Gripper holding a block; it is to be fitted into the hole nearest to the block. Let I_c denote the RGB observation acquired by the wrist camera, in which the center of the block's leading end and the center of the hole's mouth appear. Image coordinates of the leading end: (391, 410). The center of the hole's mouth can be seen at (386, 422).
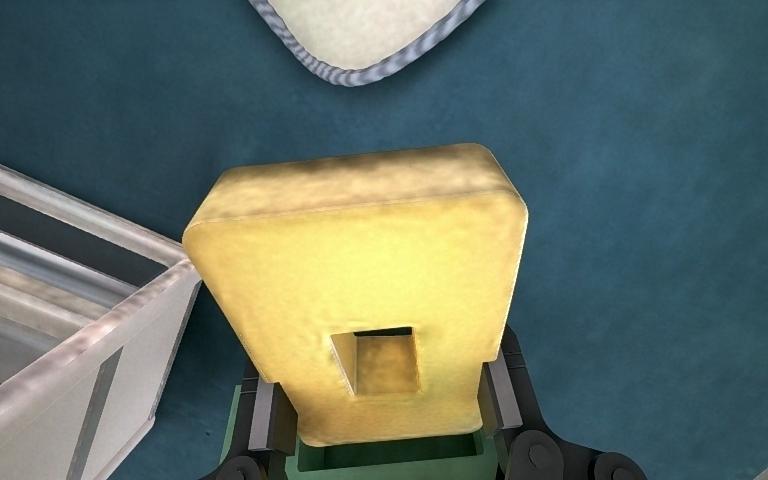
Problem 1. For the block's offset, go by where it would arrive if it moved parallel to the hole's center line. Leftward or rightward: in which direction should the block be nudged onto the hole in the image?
Leftward

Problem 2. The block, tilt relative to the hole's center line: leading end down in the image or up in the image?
Down

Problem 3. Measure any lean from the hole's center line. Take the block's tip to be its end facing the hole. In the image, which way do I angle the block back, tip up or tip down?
Tip up

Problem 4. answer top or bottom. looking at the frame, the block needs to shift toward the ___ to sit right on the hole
bottom

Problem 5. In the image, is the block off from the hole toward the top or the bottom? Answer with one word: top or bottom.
top

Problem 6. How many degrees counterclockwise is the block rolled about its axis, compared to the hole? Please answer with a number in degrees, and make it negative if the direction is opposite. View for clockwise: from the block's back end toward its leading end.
1

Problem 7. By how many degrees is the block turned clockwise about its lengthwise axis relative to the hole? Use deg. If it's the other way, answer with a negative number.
-1

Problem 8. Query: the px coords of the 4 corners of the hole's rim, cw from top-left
(303, 395), (468, 376), (485, 454), (296, 472)

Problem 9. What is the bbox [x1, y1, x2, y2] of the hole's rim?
[296, 376, 485, 472]

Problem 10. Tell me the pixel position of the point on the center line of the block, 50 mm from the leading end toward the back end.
(380, 344)

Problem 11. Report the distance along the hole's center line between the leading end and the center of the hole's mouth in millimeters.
Can't tell exactly from nearly end-on: roughly 0 to 10 mm. A look from the side would help.

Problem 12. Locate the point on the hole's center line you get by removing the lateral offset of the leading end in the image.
(384, 420)
